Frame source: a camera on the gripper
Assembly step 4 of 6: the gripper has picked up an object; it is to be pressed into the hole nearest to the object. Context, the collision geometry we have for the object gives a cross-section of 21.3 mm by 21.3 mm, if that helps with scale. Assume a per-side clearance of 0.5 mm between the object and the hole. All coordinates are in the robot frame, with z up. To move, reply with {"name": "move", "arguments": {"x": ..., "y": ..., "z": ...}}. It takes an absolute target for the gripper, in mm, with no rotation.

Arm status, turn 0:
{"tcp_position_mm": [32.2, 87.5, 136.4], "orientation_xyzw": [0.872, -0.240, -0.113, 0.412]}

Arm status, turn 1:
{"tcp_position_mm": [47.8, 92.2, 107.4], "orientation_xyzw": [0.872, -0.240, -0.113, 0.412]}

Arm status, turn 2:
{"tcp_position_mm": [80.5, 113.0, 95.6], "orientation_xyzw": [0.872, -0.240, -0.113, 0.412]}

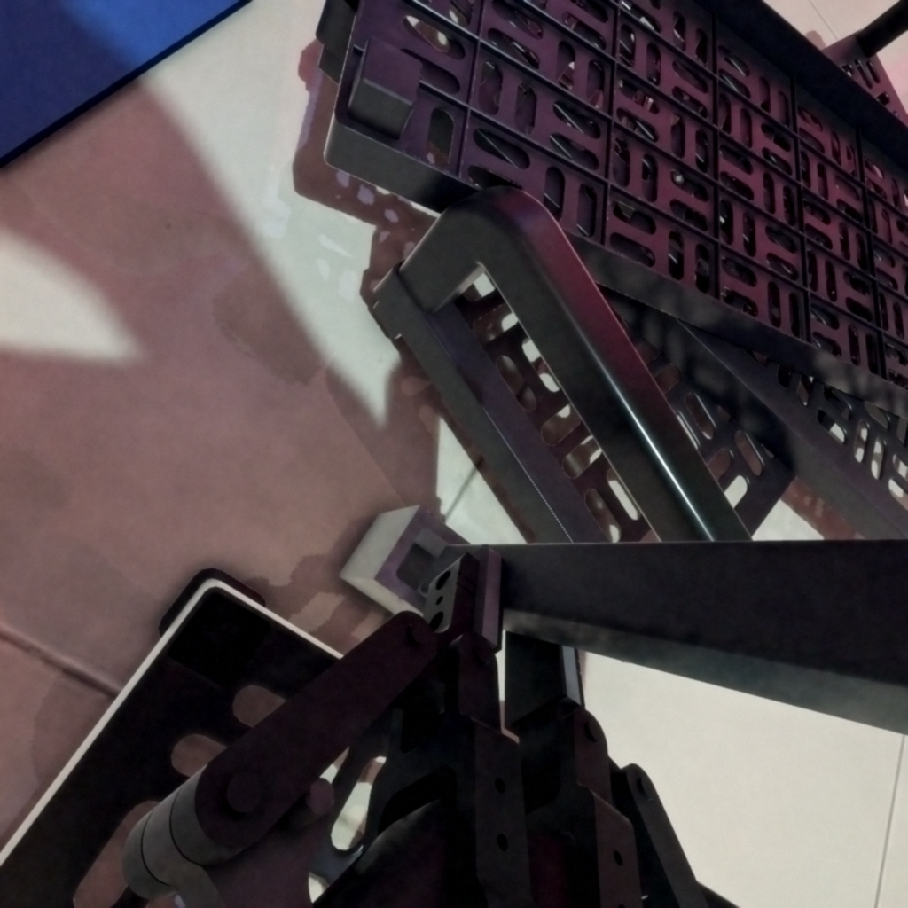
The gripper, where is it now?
[80.5, 113.0, 95.6]

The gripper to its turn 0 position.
{"name": "move", "arguments": {"x": 32.2, "y": 87.5, "z": 136.4}}

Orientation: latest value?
[0.872, -0.240, -0.113, 0.412]
